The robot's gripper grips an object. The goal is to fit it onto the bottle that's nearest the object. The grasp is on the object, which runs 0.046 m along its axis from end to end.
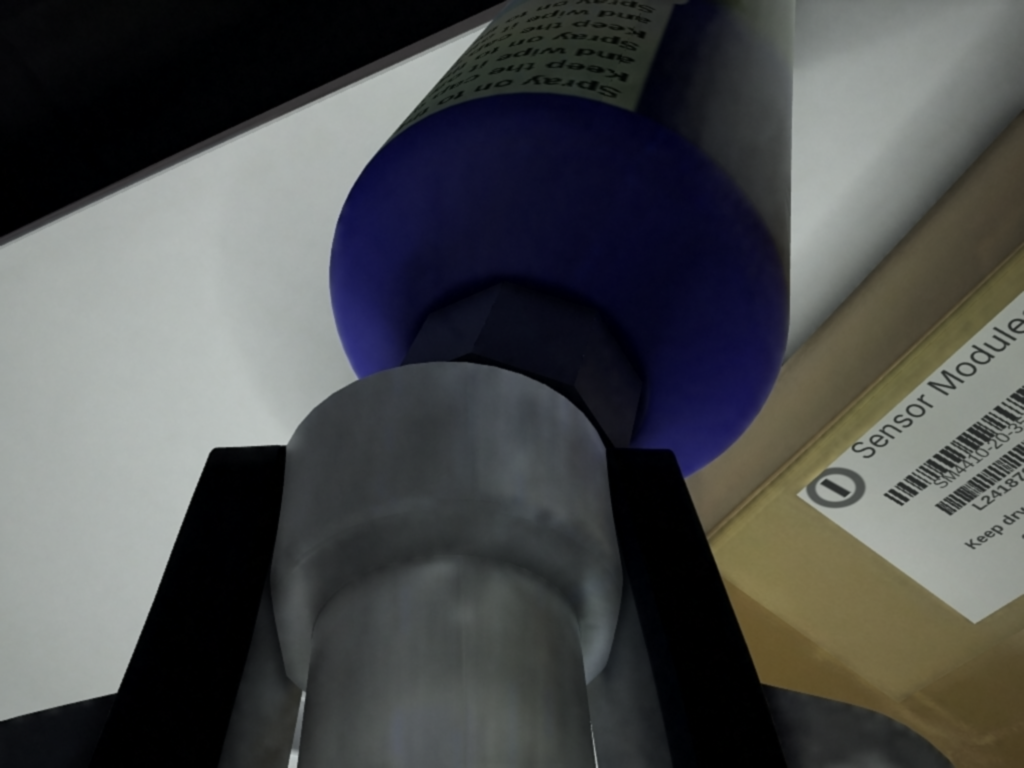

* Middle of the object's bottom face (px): x=447, y=489
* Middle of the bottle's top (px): x=496, y=459
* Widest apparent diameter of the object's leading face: 331 px
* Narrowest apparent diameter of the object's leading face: 236 px
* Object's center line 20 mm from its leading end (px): x=447, y=689
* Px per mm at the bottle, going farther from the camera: 7.9
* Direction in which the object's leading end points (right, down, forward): [-0.06, -0.62, 0.78]
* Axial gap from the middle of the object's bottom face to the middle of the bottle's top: 4.5 mm
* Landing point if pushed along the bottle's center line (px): x=461, y=456
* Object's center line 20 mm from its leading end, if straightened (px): x=366, y=681
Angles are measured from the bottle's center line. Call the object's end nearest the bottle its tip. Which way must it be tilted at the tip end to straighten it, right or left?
right
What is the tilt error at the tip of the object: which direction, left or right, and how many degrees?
Left, 16°
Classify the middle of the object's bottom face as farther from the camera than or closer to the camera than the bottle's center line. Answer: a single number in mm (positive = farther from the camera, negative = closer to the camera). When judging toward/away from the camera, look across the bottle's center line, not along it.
+1.3
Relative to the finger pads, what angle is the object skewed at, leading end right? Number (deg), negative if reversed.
0
